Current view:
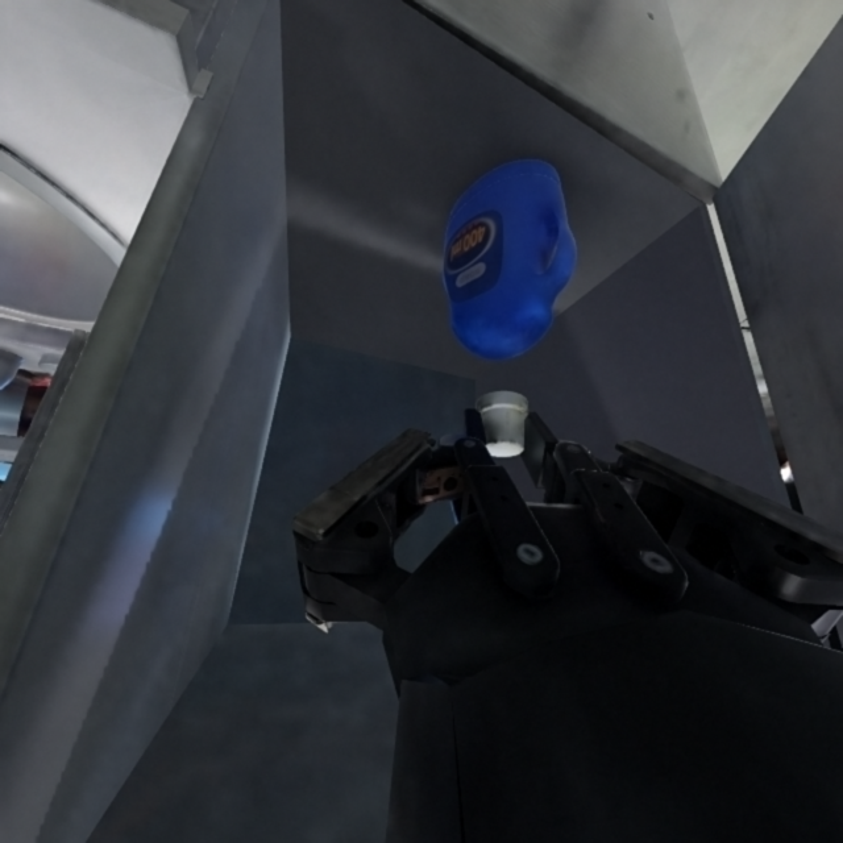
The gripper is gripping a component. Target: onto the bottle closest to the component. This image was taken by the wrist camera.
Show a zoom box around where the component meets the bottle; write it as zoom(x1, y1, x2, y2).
zoom(410, 320, 560, 470)
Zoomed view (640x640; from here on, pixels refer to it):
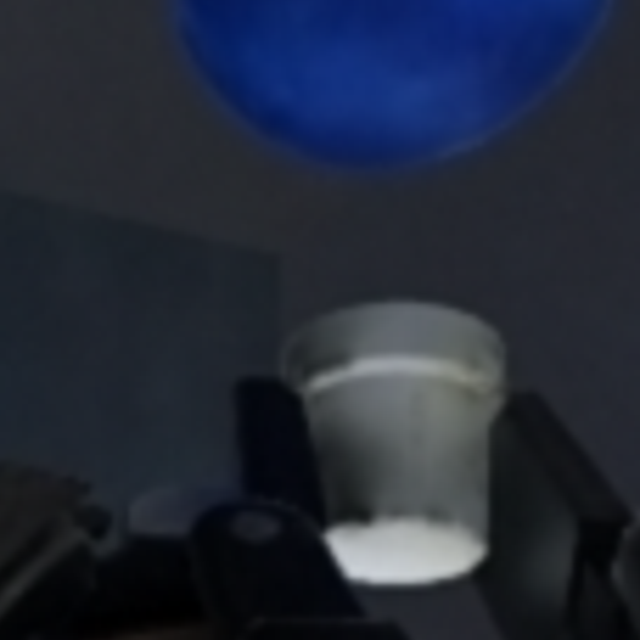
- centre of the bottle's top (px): [404, 142]
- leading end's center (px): [390, 356]
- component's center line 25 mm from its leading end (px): [395, 556]
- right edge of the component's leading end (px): [503, 351]
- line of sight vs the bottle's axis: 60°
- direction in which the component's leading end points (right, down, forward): [0.08, -0.90, 0.43]
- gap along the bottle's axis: 28 mm
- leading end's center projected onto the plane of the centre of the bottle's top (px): [385, 143]
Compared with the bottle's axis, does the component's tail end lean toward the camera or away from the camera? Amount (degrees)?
toward, 7°
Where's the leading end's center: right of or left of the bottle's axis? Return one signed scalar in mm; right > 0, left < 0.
-2
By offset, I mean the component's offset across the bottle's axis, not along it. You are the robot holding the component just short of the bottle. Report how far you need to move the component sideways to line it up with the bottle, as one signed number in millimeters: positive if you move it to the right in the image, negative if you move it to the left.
+2 mm
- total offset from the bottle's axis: 2 mm
